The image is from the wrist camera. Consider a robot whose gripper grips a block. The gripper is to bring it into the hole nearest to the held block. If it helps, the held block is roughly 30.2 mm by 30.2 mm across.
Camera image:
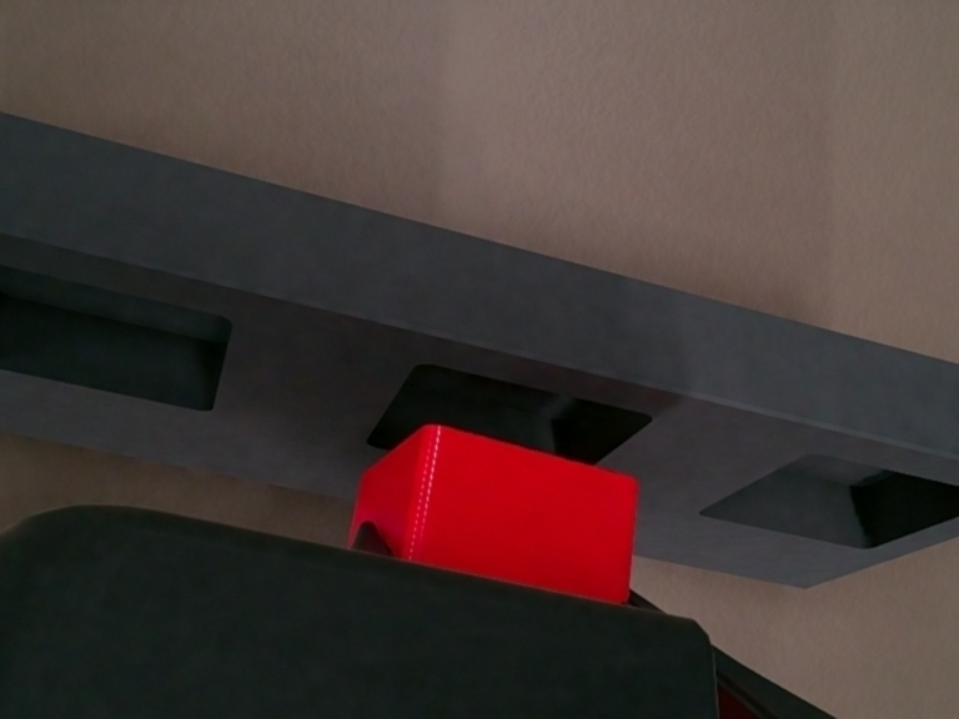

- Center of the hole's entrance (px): (500, 431)
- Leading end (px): (493, 477)
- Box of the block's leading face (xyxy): [359, 420, 644, 521]
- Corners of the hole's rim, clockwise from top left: (418, 361), (658, 416), (564, 487), (363, 445)
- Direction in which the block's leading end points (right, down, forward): [0.14, -0.91, 0.39]
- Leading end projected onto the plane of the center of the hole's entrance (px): (497, 431)

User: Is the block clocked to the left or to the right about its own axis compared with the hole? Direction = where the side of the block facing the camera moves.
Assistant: Right

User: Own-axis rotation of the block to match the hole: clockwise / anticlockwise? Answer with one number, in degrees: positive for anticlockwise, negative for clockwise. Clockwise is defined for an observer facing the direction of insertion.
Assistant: 5

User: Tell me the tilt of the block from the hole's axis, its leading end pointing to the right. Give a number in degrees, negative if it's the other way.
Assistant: 2

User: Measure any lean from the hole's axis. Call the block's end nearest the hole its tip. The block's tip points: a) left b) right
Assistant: b

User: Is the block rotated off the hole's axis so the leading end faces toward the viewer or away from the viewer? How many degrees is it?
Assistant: Toward, 3°
